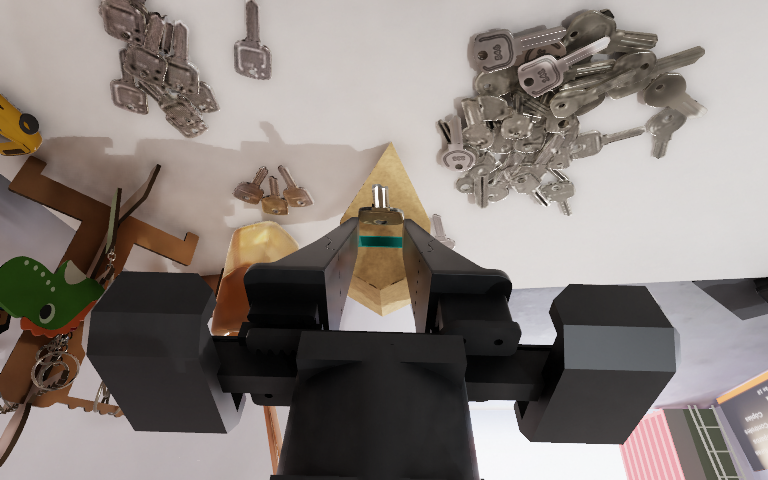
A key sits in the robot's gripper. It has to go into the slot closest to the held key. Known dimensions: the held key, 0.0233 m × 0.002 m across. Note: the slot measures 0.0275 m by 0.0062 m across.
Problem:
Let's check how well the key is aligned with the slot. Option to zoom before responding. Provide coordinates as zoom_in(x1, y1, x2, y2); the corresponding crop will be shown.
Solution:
zoom_in(320, 140, 480, 300)
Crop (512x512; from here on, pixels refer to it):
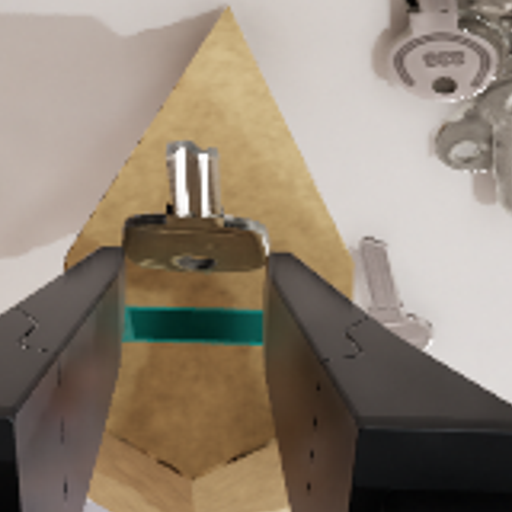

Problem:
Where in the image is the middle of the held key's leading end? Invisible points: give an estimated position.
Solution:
(197, 268)

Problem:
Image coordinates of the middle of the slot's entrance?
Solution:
(203, 325)

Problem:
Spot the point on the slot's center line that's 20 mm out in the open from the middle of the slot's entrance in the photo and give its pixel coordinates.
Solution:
(197, 257)

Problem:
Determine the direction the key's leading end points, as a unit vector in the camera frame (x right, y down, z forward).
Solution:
[0.02, 0.31, 0.95]

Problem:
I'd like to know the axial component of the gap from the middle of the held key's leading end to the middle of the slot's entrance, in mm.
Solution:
19.9 mm

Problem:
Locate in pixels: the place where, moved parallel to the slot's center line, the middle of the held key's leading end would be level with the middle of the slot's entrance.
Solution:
(202, 335)

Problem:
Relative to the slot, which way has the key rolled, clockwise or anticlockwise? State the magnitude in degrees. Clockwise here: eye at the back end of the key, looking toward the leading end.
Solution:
0.0°

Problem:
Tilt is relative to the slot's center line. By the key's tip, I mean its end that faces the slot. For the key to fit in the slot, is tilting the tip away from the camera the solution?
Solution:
No

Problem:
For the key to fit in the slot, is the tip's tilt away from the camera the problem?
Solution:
Yes
